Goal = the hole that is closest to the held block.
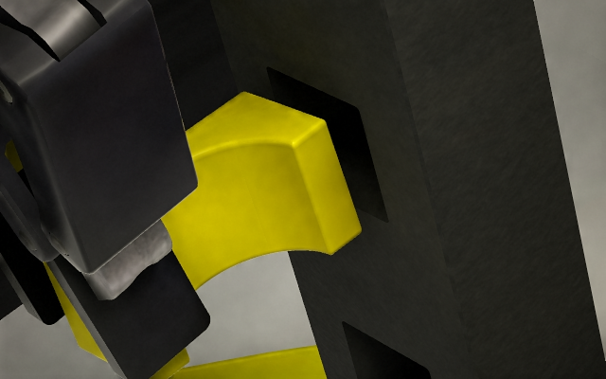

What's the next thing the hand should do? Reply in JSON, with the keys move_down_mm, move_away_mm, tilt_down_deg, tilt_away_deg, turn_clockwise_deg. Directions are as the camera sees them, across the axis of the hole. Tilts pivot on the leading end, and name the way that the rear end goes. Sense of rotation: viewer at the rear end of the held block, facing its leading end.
{"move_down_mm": 0.2, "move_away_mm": -0.5, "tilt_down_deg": 0, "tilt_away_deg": 1, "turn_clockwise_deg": 5}
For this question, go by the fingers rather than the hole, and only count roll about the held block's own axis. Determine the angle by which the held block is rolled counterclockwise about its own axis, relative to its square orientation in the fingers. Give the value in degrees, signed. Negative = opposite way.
-1
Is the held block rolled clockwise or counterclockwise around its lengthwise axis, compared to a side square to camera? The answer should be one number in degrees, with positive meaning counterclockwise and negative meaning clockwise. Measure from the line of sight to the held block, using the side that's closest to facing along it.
-35
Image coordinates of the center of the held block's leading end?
[304, 160]
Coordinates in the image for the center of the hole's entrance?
[326, 145]
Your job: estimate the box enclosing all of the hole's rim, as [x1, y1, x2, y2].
[262, 62, 390, 227]
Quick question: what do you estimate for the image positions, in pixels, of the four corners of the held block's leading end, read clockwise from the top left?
[242, 86], [327, 118], [366, 235], [282, 199]
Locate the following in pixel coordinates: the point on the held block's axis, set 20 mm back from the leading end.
[236, 210]
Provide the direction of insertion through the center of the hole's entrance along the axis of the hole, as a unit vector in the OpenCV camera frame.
[0.73, -0.54, 0.42]
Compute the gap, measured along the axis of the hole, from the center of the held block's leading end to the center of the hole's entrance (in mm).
6.4
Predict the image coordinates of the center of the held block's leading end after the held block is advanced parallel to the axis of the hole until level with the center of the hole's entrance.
[325, 144]
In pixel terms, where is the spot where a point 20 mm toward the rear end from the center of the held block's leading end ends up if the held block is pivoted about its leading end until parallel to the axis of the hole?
[236, 210]
